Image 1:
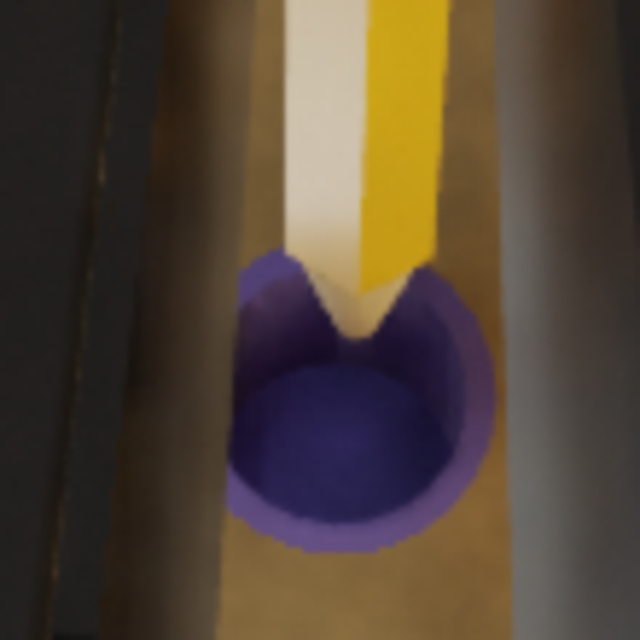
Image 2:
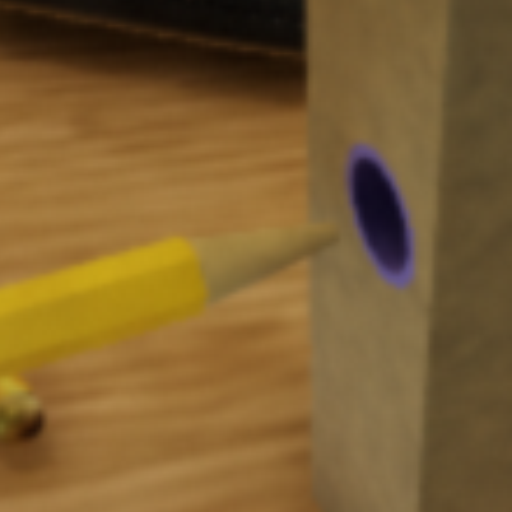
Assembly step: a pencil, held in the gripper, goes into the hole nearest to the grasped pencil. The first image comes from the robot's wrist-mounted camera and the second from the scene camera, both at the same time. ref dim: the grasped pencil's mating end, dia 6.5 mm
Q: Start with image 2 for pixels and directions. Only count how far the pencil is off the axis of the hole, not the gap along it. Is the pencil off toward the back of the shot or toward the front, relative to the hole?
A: Toward the back
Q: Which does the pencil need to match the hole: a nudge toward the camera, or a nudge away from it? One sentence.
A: It needs a nudge toward the camera.
